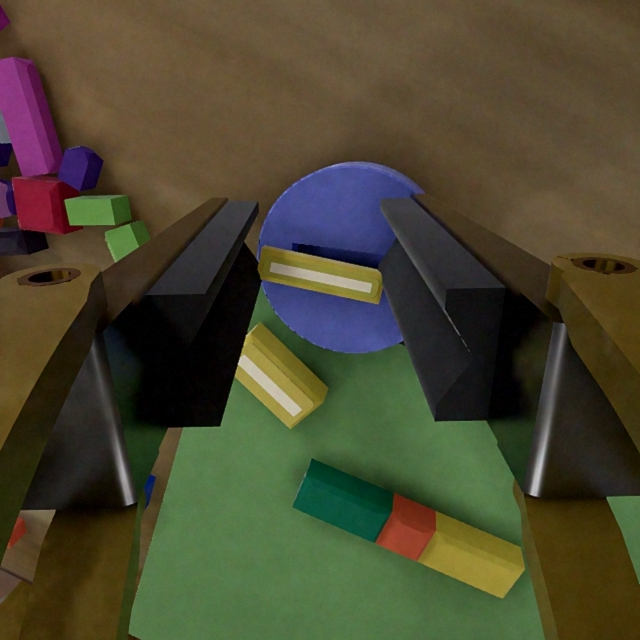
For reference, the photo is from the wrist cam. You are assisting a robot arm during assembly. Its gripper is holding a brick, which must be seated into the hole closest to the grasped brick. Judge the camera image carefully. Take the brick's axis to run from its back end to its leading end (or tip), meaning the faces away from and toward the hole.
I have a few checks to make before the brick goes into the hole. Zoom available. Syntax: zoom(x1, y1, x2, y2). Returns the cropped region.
zoom(180, 100, 450, 370)
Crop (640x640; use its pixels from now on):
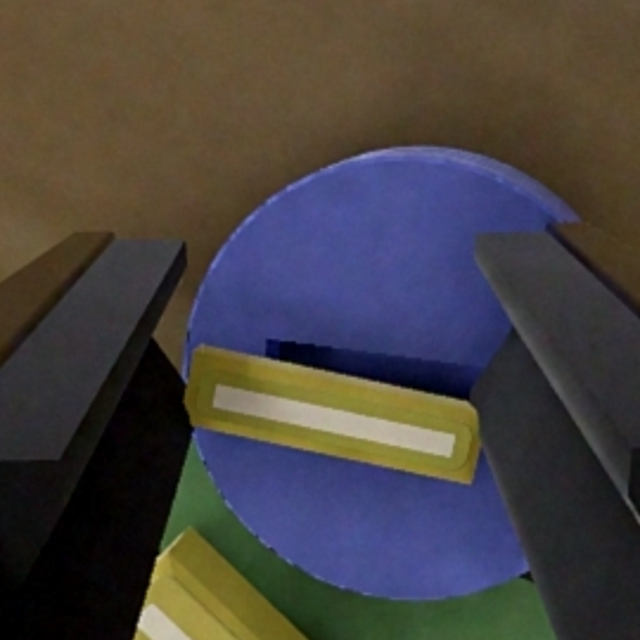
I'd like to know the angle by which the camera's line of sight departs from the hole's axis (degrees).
17.1°
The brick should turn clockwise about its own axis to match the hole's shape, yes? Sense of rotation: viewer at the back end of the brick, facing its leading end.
no
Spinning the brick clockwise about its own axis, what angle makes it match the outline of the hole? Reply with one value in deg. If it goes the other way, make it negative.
-6.4
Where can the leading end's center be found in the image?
x=332, y=408
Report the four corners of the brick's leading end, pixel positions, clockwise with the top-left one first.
x=201, y=344, x=476, y=403, x=460, y=469, x=188, y=412
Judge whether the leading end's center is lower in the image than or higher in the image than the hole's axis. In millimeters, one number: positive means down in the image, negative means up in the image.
1
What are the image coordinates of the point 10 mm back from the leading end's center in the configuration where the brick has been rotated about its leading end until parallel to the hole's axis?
x=314, y=433
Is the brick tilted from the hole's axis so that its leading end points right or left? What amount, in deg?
left, 12.1°
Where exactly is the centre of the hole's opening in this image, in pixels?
x=400, y=394
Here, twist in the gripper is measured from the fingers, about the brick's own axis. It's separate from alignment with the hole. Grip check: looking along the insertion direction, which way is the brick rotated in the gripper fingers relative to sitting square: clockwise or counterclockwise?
Clockwise
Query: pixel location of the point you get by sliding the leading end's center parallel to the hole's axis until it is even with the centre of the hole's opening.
x=342, y=395
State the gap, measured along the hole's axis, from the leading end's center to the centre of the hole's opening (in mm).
6 mm
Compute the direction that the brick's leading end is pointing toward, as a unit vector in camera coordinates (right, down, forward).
[-0.02, -0.21, 0.98]
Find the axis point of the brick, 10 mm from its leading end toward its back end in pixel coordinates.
x=334, y=418
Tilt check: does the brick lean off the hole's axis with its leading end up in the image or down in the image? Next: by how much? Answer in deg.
down, 9.3°
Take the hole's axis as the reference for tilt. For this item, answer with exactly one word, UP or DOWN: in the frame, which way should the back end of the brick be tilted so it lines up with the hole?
DOWN
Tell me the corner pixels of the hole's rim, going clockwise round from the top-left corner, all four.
x=266, y=338, x=548, y=375, x=536, y=450, x=261, y=411
